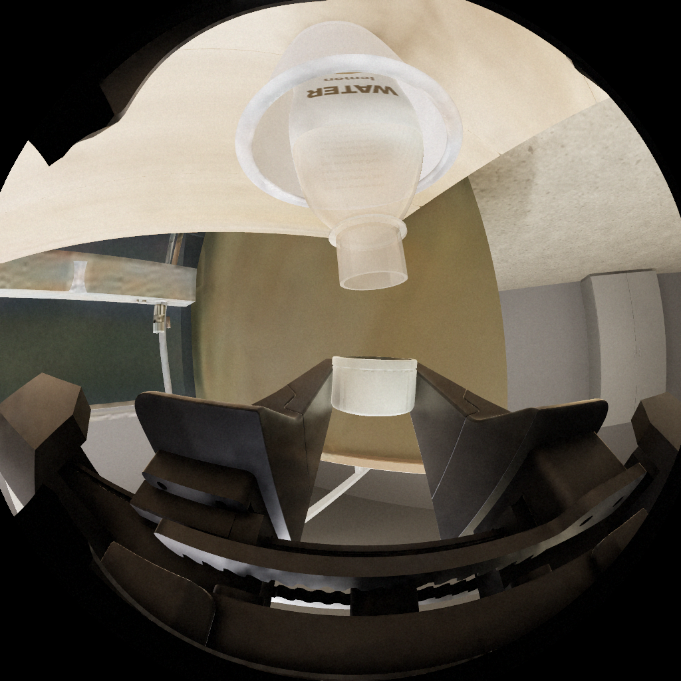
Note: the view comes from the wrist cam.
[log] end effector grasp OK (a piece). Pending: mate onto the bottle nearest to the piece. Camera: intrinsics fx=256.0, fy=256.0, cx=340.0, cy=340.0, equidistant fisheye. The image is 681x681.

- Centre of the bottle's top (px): [374, 281]
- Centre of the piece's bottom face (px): [374, 357]
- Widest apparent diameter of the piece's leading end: 85 px
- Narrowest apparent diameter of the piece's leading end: 3 px
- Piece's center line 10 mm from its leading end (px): [373, 383]
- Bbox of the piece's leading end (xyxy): [332, 355, 417, 360]
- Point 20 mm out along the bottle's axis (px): [379, 336]
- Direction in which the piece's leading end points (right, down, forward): [0.04, -1.00, 0.03]
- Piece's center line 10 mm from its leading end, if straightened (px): [376, 383]
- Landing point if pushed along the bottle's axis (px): [368, 287]
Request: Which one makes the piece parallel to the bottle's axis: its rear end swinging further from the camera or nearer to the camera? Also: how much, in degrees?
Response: Nearer, 1°
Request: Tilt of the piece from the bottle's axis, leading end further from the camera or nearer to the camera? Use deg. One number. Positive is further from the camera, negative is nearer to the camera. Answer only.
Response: -1
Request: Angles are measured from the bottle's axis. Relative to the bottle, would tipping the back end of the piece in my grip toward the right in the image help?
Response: Yes
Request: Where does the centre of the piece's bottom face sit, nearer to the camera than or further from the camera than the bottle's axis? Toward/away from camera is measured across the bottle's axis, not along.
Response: Further
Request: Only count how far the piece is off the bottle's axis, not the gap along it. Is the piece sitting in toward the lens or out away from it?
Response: out
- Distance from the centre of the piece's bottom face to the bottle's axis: 8 mm
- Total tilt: 7°
